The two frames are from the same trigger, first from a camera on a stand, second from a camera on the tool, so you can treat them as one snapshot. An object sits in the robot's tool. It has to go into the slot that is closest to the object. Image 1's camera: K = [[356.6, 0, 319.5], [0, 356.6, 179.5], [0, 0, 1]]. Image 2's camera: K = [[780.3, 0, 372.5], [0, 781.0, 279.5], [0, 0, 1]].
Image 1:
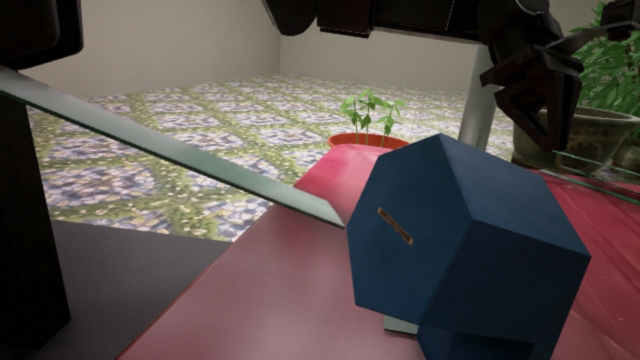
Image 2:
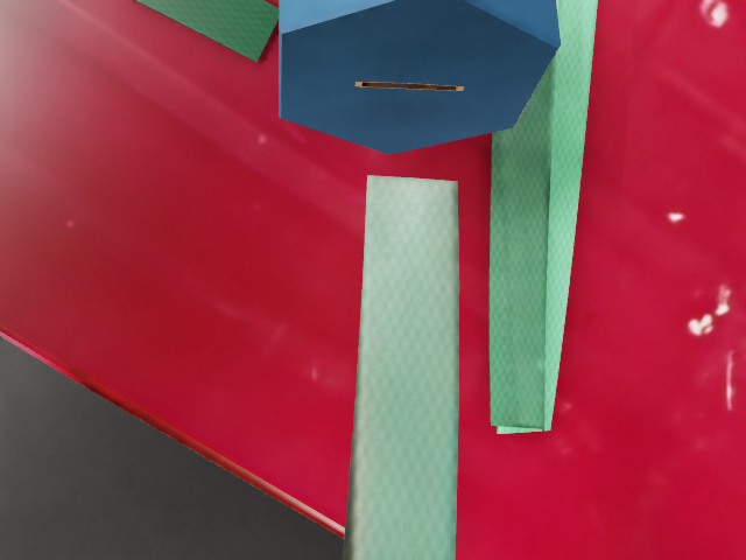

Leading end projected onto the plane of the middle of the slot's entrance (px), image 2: (409, 91)
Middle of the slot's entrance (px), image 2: (409, 86)
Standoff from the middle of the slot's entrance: 17.1 mm
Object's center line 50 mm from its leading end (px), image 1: (136, 131)
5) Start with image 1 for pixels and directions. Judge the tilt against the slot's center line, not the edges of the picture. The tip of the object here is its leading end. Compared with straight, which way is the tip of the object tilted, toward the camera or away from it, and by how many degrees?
Toward the camera, 4°
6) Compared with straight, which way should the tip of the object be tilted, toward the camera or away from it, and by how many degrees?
Away from the camera, 4°
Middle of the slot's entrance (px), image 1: (393, 224)
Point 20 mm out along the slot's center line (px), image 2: (414, 187)
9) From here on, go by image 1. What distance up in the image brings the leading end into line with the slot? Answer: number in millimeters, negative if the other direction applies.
1.7
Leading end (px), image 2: (412, 176)
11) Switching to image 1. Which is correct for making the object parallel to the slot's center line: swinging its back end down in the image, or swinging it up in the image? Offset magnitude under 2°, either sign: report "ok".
Down
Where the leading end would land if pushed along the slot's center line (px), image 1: (391, 229)
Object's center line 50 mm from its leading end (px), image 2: (394, 463)
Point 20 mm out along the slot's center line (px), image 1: (329, 206)
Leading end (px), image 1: (337, 215)
